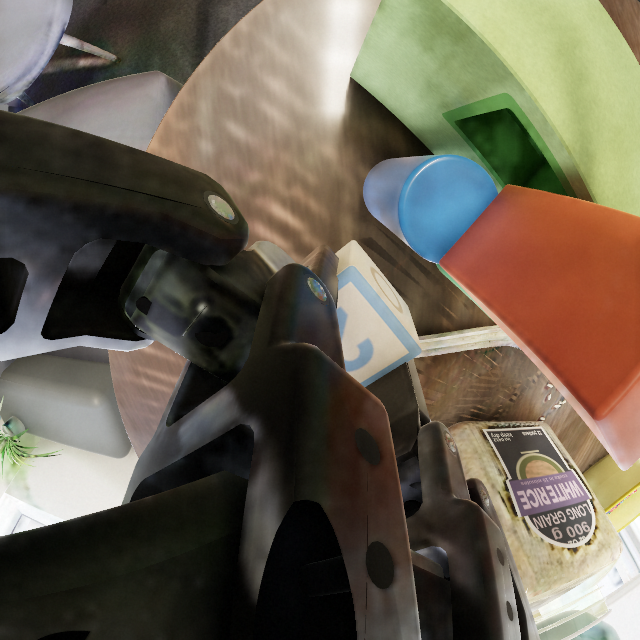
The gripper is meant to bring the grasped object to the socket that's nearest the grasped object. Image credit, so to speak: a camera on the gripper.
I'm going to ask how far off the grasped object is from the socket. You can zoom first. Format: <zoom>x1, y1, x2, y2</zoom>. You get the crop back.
<zoom>290, 50, 640, 400</zoom>
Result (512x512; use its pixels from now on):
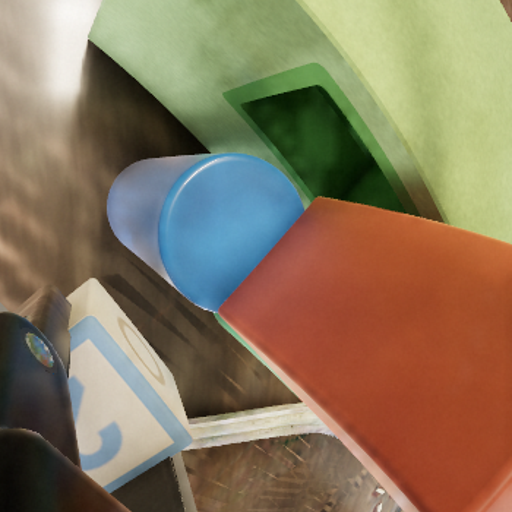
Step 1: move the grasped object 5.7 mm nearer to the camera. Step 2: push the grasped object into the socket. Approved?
Not yet. Tilt the grasped object's tail end 9° toward the bottom of the picture, pivoting on its leading end. Turn it 6° clockwise, as seen from its tail end. Then make that move, and push it straight in.
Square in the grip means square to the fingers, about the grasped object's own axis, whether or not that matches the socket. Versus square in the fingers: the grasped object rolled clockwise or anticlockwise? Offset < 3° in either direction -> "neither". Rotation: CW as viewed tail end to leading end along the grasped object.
neither
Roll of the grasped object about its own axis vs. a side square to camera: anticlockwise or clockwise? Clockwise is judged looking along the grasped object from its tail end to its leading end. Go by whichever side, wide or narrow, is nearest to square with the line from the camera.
Clockwise
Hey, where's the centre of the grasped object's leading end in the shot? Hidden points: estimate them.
(141, 350)
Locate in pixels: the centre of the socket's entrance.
(325, 161)
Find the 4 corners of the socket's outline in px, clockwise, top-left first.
(238, 104), (321, 83), (420, 238), (326, 213)
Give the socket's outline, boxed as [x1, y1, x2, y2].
[238, 83, 420, 238]
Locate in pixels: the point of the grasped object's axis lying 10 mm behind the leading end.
(101, 379)
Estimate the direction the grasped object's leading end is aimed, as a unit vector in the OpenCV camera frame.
[0.75, -0.55, -0.36]
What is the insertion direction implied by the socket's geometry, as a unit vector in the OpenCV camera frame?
[0.66, -0.68, -0.32]
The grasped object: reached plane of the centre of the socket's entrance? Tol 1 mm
No
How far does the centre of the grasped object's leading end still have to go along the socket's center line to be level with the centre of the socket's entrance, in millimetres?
51.7 mm
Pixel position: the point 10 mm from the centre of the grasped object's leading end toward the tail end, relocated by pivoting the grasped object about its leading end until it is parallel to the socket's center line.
(106, 385)
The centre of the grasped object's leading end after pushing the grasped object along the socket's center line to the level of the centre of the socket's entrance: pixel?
(317, 169)
